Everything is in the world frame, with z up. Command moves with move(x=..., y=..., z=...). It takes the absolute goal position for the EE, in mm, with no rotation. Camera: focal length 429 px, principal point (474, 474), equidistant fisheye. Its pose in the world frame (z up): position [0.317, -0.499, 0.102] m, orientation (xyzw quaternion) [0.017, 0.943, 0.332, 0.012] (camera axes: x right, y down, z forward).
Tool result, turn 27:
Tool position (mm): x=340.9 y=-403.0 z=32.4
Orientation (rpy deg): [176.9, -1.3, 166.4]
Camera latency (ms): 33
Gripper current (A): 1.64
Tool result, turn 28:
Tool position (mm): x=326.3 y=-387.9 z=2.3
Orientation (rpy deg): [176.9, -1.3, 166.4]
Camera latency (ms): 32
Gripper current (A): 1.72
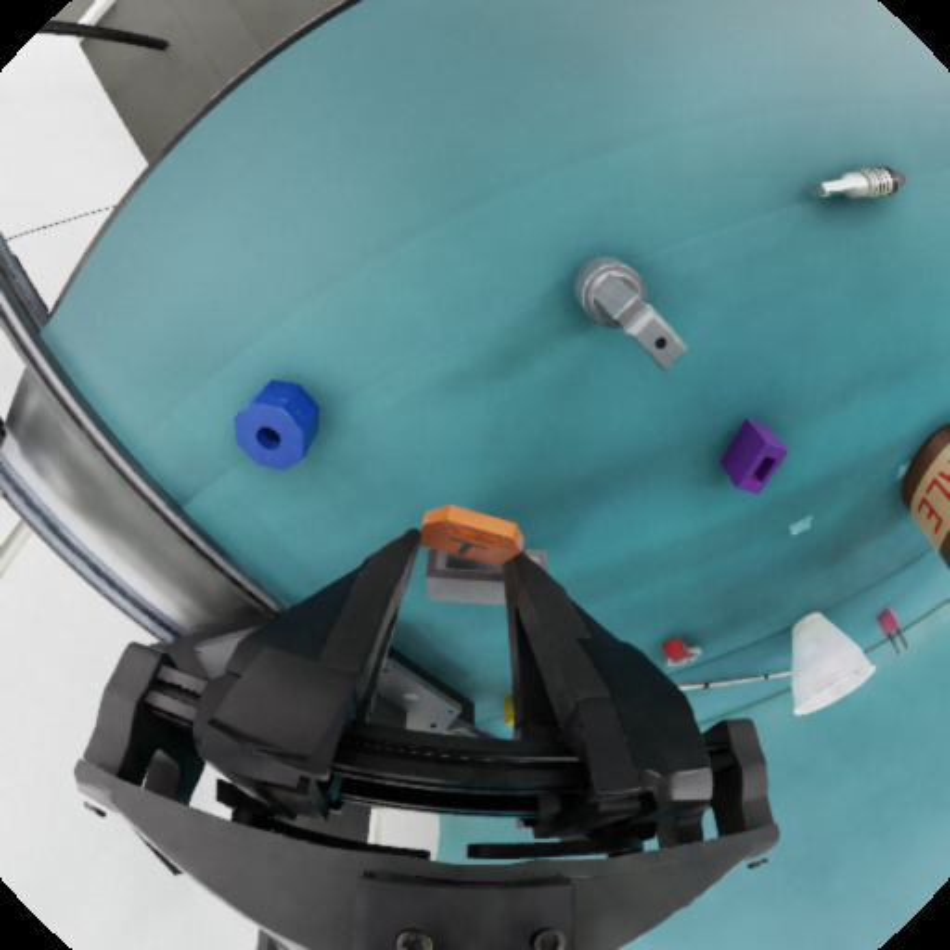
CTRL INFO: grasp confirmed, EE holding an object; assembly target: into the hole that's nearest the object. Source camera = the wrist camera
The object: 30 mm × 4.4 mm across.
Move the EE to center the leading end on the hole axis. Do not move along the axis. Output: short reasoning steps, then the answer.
Now at x=326.3 y=-387.9 z=2.3
Move by x=-10.7 y=2.6 z=2.7
x: 326.3 - 10.7 = 315.6
y: -387.9 + 2.6 = -385.3
z: 2.3 + 2.7 = 5.0
Answer: move(x=315.6, y=-385.3, z=5.0)

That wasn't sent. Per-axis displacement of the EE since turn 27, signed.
x=-14.6 y=15.1 z=-30.1

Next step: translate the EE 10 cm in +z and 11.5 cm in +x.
move(x=441.3, y=-387.9, z=102.3)
